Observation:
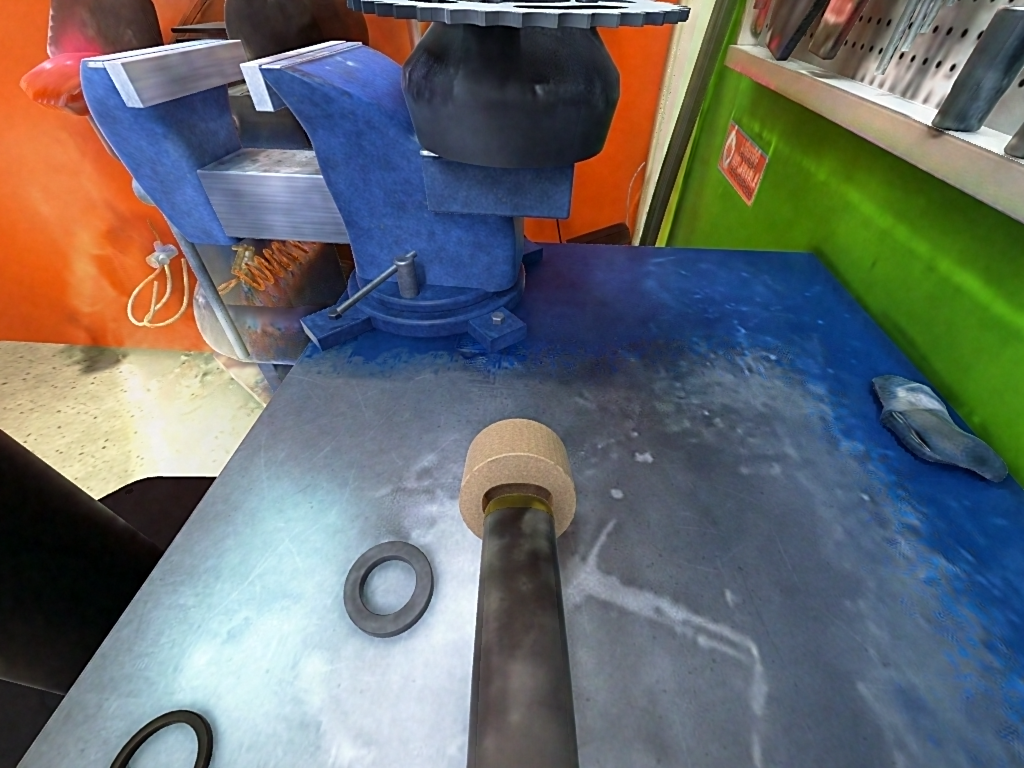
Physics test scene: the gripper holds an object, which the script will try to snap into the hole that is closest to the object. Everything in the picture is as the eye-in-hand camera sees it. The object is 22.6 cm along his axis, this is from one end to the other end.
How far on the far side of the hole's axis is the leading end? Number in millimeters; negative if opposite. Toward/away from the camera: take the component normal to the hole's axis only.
2.6

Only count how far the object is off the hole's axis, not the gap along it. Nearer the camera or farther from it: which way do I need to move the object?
Nearer the camera.

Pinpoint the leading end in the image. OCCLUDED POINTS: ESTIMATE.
(518, 510)

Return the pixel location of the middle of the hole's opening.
(517, 504)

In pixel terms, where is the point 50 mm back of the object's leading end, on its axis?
(521, 608)

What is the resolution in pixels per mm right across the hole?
2.3

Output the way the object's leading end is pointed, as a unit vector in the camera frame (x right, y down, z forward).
[0.00, -0.38, 0.93]

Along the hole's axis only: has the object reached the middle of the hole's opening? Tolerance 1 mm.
yes

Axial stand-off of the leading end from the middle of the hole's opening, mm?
0.4 mm

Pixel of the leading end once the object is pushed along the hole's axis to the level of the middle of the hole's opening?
(518, 509)

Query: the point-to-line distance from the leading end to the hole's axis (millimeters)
2.6 mm
